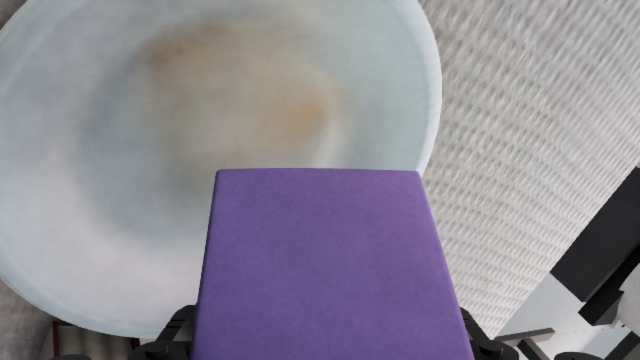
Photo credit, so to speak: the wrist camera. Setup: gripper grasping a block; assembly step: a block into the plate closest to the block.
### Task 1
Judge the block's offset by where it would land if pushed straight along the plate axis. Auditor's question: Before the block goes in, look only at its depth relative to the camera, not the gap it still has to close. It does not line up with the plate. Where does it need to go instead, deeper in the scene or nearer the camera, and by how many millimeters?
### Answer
Nearer the camera, 17.2 mm
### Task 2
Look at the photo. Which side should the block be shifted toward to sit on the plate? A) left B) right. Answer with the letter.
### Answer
A
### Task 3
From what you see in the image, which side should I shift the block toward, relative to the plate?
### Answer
The left
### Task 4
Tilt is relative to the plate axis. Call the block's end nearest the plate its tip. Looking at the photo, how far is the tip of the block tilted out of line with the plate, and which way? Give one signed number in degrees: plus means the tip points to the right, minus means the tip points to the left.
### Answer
26.2°
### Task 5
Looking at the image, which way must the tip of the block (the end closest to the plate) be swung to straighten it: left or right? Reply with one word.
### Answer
left
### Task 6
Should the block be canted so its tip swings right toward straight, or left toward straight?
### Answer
Left
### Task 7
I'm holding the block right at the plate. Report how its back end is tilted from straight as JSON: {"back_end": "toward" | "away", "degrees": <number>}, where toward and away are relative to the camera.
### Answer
{"back_end": "away", "degrees": 4.2}
